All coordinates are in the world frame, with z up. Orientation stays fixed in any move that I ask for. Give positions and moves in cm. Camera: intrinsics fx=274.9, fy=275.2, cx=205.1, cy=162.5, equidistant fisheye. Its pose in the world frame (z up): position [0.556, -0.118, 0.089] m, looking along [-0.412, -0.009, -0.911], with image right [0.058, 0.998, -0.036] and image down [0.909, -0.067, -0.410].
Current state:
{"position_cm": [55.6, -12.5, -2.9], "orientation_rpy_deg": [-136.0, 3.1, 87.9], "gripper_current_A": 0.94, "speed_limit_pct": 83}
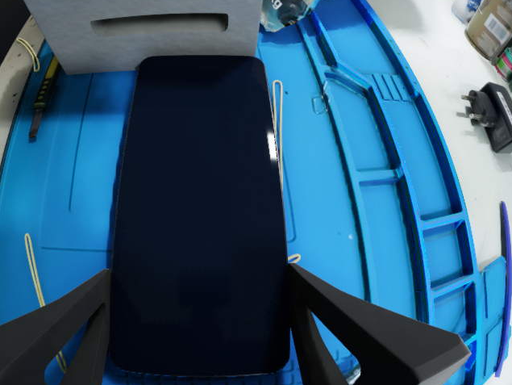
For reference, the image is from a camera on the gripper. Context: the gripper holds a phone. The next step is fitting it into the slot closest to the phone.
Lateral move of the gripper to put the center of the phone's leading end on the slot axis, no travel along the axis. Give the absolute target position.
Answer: [55.3, -14.9, -0.3]
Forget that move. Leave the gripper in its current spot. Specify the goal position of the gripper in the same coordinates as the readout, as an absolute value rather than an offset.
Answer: [55.6, -12.5, -2.9]
